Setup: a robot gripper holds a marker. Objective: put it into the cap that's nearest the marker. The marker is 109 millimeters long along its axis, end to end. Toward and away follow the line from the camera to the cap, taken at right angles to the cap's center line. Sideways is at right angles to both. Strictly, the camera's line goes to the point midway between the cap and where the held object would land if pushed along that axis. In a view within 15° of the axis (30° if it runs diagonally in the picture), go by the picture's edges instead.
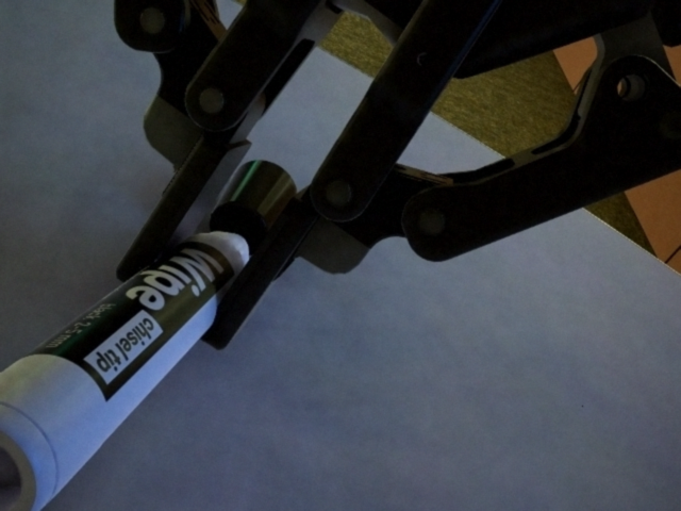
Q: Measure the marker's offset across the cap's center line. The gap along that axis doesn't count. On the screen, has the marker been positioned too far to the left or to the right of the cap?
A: It has been positioned too far to the right.
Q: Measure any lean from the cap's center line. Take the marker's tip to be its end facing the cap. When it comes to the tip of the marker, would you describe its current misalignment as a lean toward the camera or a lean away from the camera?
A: Away
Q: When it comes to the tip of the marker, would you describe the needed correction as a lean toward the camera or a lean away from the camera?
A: Toward
